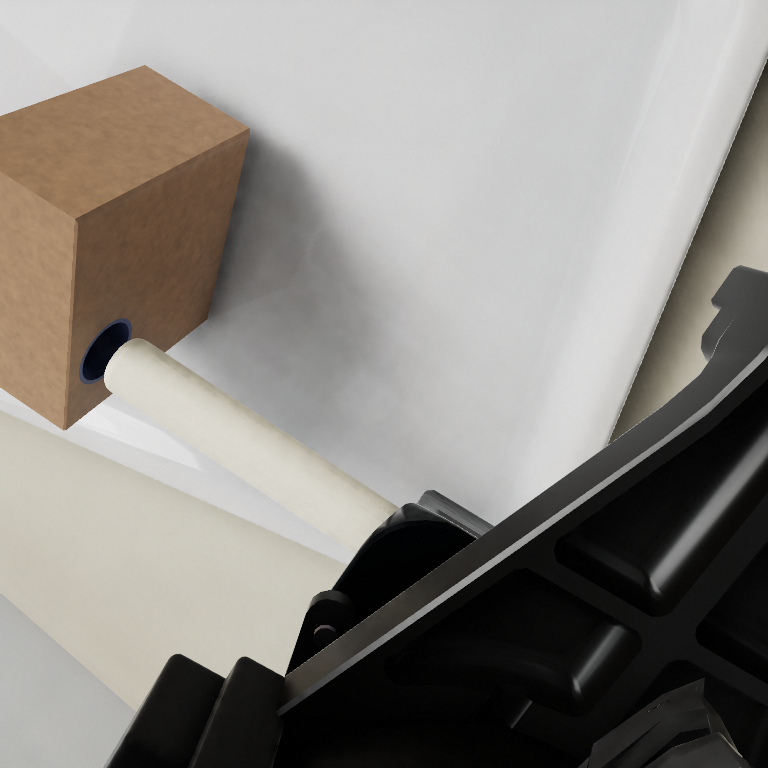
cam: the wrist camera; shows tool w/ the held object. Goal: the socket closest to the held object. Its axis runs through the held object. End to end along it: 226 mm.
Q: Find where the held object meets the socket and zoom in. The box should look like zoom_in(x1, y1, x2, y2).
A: zoom_in(10, 200, 310, 500)
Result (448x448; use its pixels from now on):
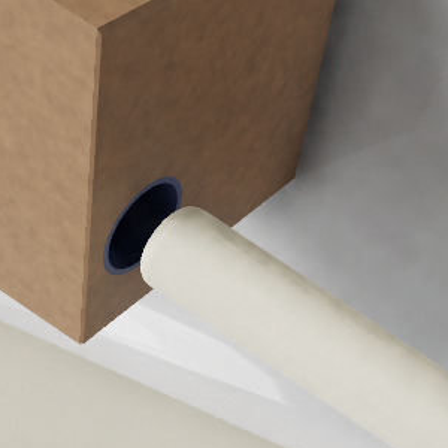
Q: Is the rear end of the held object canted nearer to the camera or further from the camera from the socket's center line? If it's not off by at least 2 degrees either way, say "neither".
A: further
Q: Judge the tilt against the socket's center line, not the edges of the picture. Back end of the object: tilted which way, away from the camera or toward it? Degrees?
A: Away from the camera, 4.5°
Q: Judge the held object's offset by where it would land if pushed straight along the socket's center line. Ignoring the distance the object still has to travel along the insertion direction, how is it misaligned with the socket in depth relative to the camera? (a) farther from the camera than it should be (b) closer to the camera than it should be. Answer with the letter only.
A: b
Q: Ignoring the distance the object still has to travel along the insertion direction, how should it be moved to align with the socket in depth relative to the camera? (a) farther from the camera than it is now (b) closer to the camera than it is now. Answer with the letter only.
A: a
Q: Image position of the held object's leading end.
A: (162, 238)
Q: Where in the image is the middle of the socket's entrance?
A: (143, 226)
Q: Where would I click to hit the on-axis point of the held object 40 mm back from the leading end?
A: (380, 382)
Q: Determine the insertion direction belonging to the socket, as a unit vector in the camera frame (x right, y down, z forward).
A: [-0.84, -0.53, 0.11]
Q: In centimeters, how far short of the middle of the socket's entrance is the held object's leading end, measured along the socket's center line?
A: 0.60 cm
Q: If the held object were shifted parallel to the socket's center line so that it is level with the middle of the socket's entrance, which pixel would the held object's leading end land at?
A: (131, 217)
